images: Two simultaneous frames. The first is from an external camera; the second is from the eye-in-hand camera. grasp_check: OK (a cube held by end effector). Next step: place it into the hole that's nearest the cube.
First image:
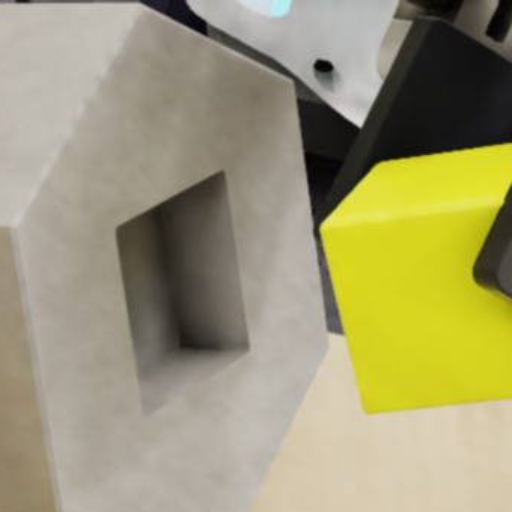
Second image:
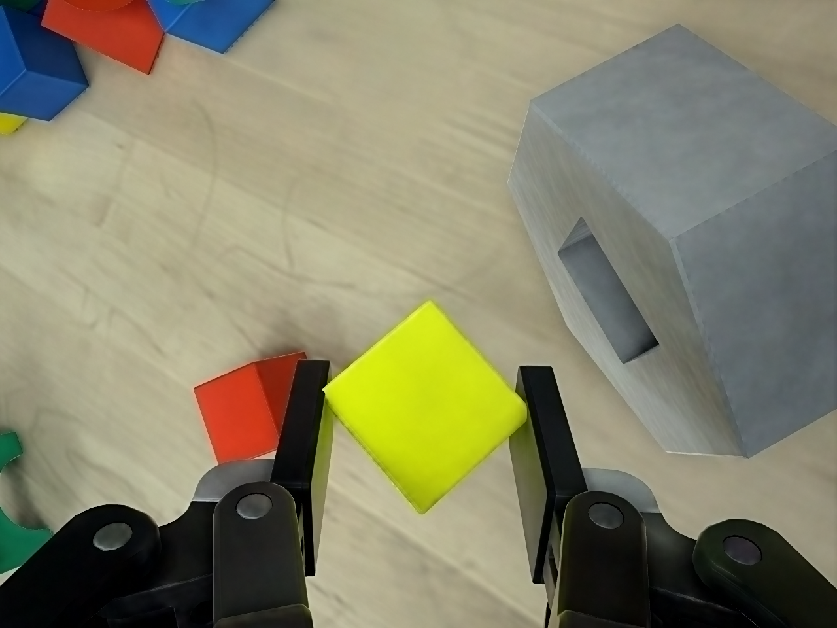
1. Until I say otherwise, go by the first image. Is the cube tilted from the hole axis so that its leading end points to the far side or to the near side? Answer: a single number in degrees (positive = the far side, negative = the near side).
-10.2
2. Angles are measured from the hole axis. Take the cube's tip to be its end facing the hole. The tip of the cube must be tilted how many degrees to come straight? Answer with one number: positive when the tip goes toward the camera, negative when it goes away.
-10.2°
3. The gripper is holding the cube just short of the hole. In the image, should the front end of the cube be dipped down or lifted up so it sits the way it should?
up
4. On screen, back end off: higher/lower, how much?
Higher, 9.5°
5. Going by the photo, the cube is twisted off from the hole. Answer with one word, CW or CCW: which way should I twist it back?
CW
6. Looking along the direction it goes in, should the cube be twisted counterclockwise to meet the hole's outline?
No.
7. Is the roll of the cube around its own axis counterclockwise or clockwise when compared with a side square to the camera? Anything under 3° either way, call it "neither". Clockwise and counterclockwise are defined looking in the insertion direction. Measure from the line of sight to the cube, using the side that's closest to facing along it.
counterclockwise
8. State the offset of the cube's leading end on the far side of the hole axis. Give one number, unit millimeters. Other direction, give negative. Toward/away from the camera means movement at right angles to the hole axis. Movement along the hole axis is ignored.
-0.4
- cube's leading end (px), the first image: (369, 286)
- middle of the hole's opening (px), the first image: (184, 291)
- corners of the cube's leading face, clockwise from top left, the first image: (376, 160), (418, 343), (362, 417), (316, 225)
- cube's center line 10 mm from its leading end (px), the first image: (434, 278)
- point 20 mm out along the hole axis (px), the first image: (296, 297)
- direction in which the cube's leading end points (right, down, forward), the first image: [-0.91, 0.11, 0.39]
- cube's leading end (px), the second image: (474, 367)
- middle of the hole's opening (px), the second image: (603, 295)
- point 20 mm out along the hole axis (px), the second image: (523, 339)
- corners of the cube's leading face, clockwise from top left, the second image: (430, 296), (535, 412), (511, 427), (424, 330)
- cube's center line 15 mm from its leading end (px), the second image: (420, 413)
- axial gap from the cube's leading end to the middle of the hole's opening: 32.6 mm
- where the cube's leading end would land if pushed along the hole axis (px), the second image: (606, 295)
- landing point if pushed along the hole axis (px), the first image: (184, 277)
